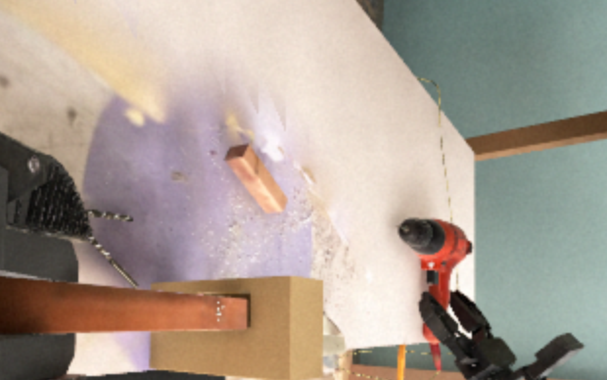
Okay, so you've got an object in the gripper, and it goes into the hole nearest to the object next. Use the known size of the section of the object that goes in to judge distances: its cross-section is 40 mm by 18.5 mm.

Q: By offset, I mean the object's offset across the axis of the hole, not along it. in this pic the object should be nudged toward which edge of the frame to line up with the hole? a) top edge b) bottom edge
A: a
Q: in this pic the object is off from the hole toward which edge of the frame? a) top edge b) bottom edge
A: b
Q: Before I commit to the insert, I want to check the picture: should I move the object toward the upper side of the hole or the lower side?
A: Move it toward the upper side in the picture.
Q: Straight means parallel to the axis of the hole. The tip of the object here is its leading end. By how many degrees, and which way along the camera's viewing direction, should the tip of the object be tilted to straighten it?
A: 8° toward the camera
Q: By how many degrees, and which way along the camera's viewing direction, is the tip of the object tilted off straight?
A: 8° away from the camera
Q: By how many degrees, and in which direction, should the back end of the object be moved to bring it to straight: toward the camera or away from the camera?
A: 8°, away from the camera
